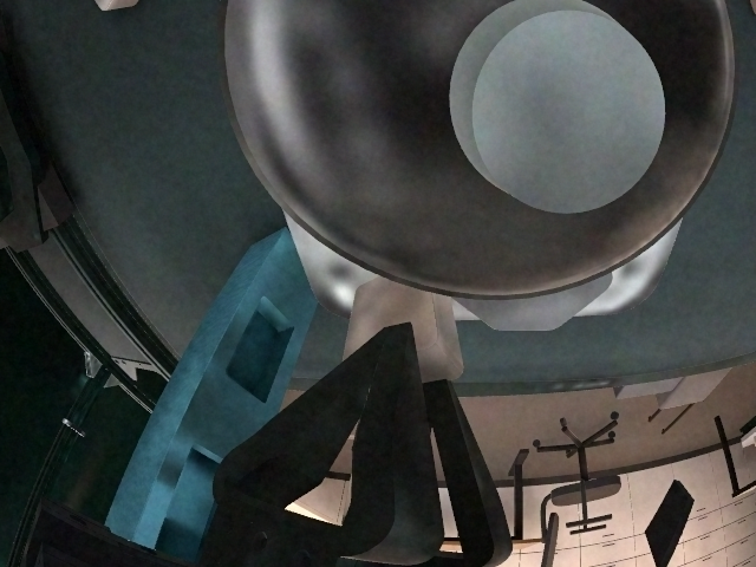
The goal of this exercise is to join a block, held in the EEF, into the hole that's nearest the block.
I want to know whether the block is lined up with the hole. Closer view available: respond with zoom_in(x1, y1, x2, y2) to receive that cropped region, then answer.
zoom_in(130, 167, 530, 567)
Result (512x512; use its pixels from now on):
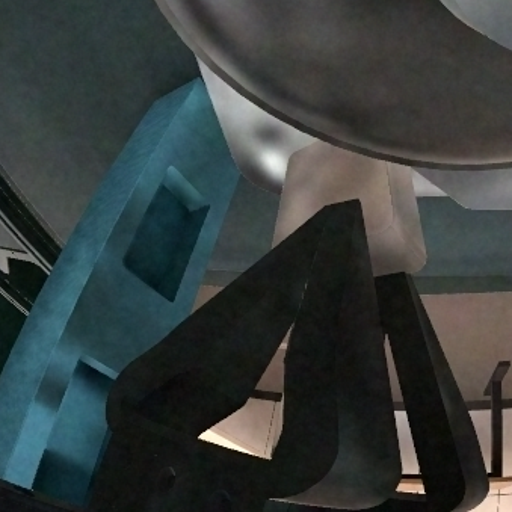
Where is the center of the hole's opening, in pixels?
[170, 231]
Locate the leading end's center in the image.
[298, 219]
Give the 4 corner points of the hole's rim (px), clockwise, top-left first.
[170, 163], [211, 204], [173, 304], [120, 263]
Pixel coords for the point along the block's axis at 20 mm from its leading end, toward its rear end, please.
[354, 201]
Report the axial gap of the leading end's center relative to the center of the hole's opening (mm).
45
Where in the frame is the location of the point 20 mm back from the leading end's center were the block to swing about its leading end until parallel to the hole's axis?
[355, 205]
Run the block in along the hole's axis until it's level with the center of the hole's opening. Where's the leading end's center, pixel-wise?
[198, 243]
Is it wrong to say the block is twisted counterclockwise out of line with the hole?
No
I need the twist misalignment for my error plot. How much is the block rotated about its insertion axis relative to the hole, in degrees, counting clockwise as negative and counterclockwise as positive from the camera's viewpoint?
2°
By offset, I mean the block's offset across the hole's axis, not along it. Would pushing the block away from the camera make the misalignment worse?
Yes
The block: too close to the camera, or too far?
Too far
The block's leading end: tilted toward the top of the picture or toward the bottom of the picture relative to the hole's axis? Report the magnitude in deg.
4 degrees down
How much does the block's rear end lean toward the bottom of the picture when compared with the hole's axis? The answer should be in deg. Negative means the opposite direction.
-4
